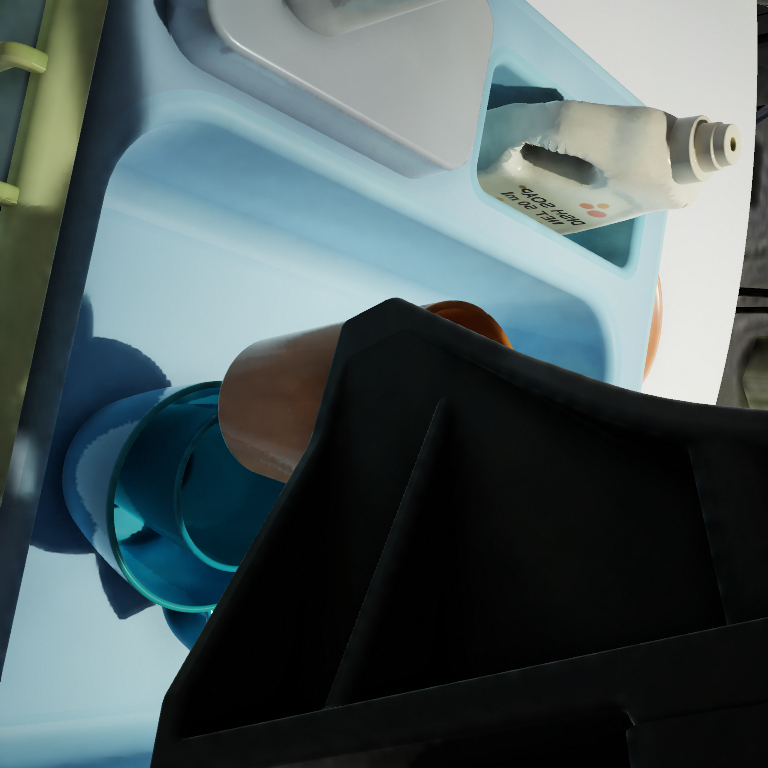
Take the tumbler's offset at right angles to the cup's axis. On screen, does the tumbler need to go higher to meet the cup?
No

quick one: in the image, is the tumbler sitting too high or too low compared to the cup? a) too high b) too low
a

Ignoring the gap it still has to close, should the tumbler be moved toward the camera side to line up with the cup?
No

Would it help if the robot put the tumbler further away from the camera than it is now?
Yes

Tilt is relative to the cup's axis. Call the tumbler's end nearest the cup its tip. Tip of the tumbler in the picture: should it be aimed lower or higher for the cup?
higher

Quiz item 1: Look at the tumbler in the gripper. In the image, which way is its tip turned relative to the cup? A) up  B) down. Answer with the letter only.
B
